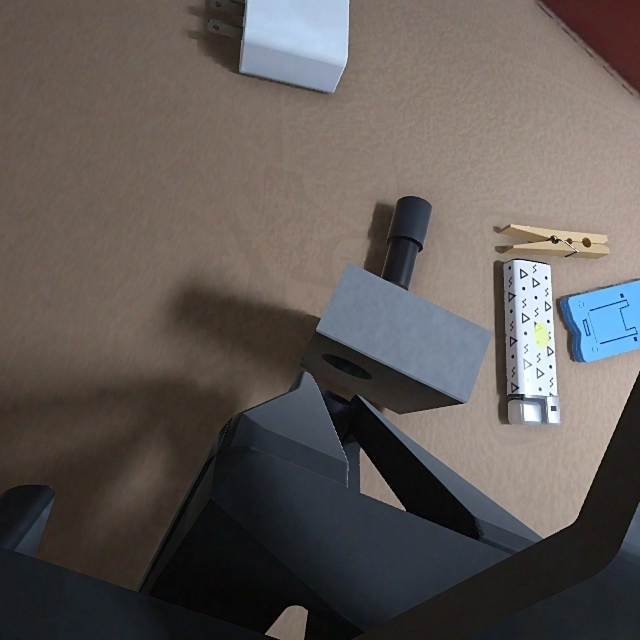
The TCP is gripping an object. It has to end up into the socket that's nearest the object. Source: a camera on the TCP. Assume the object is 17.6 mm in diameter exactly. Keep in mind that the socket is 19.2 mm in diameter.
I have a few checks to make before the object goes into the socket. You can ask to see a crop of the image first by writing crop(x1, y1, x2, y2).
crop(290, 320, 400, 430)
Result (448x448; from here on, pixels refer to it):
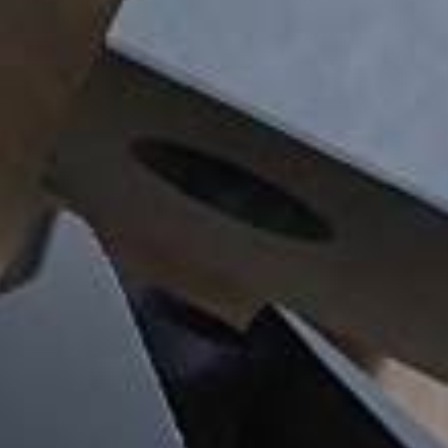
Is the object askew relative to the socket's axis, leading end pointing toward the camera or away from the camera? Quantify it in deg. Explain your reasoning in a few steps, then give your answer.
If it were straight, the object would be seen about 82° from end-on
It's seen about 97° from end-on
Its back end leans 97 - 82 = 15° away from the camera, so its leading end points toward the camera
Final answer: Toward, 15°
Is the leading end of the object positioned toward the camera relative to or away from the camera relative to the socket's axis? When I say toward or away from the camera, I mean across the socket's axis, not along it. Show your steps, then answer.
Leading end at [169, 307], socket at [230, 191]
Gap along the axis ≈ 12.7 mm
Pushed straight in, it lands at [234, 163]
Its miss has a component of 26.8 px toward the camera
Scale that way ≈ 2.71 px/mm
Offset = 26.8 / 2.71 = 9.9 mm
Final answer: Toward
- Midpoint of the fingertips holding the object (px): [136, 320]
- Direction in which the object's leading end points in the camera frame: [0.42, -0.91, 0.02]
